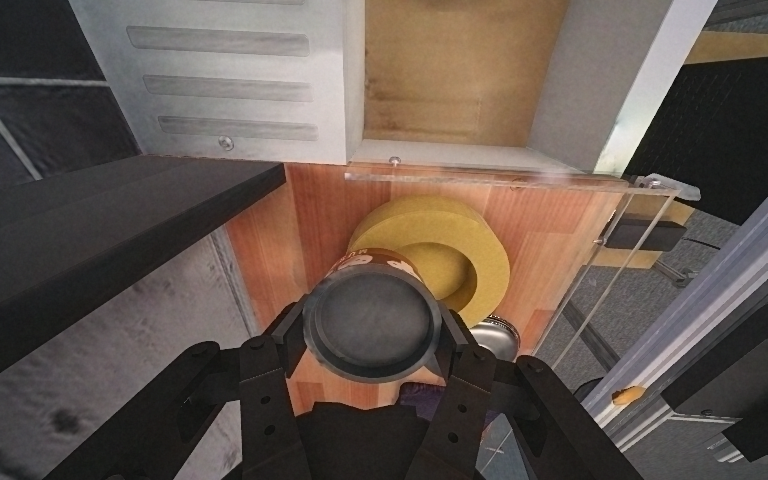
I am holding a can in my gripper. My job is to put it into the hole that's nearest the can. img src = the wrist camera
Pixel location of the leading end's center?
(374, 295)
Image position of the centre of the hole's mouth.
(423, 287)
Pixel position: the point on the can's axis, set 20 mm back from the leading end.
(372, 315)
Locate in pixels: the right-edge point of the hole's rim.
(476, 286)
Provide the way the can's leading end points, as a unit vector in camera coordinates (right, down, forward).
[0.02, -0.30, 0.95]
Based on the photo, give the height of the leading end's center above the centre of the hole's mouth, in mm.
9.1
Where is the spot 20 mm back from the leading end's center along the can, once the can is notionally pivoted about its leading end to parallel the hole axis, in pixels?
(371, 322)
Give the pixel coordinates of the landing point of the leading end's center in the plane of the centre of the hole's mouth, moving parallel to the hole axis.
(375, 285)
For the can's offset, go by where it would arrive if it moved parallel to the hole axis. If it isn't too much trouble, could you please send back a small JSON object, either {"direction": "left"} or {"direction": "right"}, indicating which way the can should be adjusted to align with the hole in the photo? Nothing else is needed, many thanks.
{"direction": "right"}
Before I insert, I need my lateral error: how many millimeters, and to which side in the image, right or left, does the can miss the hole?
29.7 mm, left
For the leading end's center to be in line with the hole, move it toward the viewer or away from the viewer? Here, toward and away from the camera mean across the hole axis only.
away
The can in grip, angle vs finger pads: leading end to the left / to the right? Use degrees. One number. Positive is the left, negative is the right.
-1
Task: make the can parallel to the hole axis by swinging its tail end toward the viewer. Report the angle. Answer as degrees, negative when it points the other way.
-14
